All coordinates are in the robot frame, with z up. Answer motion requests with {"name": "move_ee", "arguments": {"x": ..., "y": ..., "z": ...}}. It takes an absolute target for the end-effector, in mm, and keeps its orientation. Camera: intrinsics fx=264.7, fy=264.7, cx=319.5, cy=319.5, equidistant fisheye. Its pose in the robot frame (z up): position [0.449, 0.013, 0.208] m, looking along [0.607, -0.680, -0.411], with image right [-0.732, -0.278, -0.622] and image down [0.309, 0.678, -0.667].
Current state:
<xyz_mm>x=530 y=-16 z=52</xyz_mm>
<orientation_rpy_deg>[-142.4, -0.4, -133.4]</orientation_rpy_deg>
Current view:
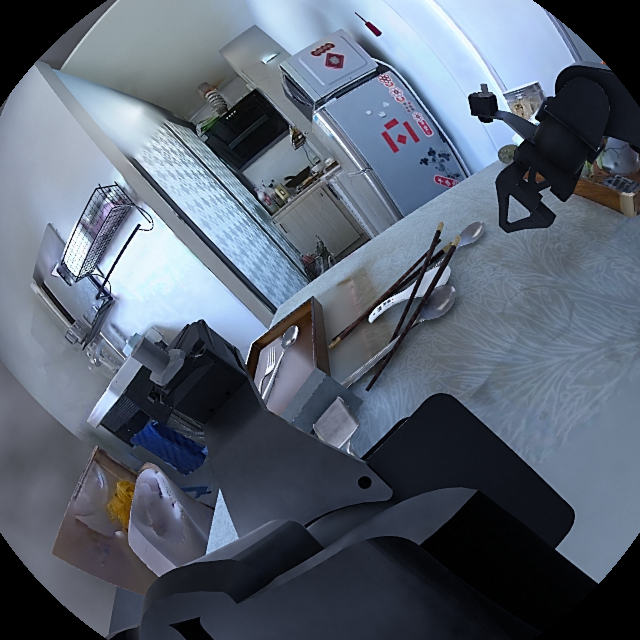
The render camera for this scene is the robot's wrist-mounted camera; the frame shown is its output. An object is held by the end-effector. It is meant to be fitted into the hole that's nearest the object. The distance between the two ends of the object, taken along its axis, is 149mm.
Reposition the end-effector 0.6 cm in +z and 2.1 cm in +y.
{"name": "move_ee", "arguments": {"x": 530, "y": 5, "z": 58}}
